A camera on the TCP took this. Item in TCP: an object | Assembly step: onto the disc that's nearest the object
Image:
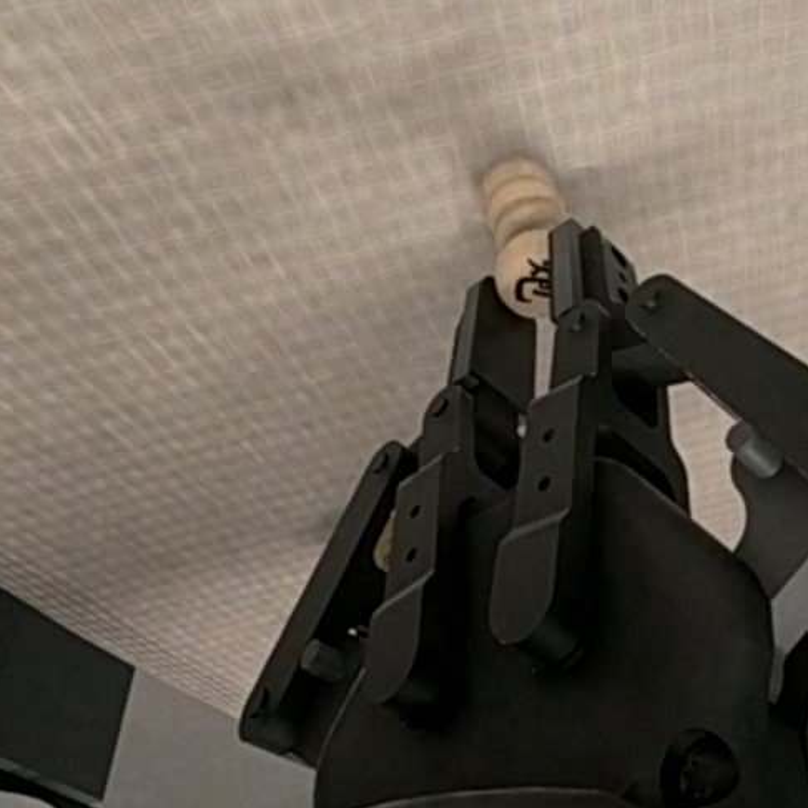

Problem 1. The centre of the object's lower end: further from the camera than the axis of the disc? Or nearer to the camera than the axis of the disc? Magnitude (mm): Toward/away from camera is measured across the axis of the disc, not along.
Nearer, 7.1 mm

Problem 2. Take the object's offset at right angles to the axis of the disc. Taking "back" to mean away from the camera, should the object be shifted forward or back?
back

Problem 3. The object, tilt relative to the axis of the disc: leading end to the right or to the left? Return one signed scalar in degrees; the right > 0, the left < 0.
12

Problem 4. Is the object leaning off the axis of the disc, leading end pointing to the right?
Yes

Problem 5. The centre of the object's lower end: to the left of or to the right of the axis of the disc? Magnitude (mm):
Left, 0.2 mm

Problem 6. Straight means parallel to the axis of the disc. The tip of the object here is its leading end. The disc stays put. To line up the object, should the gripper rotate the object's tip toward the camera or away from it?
Rotate the tip 13° toward the camera.

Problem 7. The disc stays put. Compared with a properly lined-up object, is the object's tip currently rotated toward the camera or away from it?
The tip is rotated 13° away from the camera.
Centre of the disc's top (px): x=539, y=249
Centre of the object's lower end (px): x=542, y=263
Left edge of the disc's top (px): x=501, y=259
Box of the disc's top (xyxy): [501, 219, 576, 278]
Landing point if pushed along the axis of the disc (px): x=534, y=232
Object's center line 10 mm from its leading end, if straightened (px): x=548, y=288
